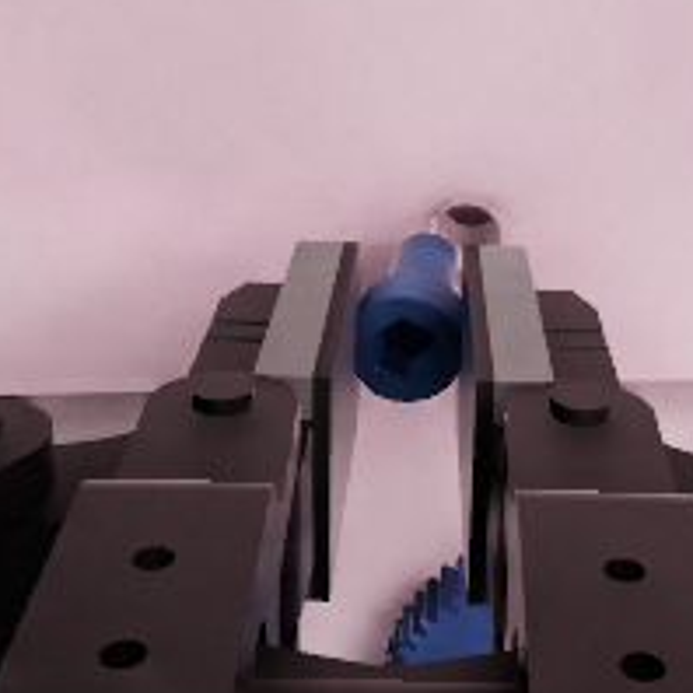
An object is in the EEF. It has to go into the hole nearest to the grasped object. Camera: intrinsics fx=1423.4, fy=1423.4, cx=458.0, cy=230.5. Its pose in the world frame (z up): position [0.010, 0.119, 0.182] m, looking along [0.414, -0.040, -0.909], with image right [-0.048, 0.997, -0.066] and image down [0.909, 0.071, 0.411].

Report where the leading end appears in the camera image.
x=426, y=261
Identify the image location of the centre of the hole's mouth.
x=466, y=237
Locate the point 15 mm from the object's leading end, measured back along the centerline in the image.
x=415, y=308
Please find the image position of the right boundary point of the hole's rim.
x=499, y=242
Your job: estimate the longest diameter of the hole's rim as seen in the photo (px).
66
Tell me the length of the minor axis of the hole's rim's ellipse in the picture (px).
61
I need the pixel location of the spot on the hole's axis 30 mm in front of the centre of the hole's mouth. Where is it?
x=449, y=354
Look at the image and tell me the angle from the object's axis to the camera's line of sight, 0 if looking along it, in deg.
21
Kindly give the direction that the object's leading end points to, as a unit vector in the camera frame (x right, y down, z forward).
[0.06, -0.33, 0.94]
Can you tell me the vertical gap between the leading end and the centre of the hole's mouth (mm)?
4
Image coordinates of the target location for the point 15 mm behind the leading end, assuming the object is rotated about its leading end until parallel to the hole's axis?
x=414, y=318
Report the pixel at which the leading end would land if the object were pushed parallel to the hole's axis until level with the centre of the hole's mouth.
x=429, y=245
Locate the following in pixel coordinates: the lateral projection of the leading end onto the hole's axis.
x=464, y=252
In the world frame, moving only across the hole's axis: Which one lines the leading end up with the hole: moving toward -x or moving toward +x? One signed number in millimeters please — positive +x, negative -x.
-2
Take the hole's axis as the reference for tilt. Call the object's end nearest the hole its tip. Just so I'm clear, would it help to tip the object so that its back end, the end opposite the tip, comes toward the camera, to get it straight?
No
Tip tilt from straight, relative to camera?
5° away from the camera.
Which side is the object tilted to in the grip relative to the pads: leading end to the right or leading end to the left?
right
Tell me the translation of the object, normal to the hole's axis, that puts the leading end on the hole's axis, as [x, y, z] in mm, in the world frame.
[-1.6, 4.6, 0.0]
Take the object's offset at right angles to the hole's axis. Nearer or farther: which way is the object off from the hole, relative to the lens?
Farther
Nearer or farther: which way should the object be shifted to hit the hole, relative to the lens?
Nearer
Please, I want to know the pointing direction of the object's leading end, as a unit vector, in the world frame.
[0.08, 0.00, -1.00]
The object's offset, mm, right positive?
-4 mm
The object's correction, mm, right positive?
4 mm
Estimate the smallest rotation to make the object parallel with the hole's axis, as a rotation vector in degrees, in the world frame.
[0, 5, 0]
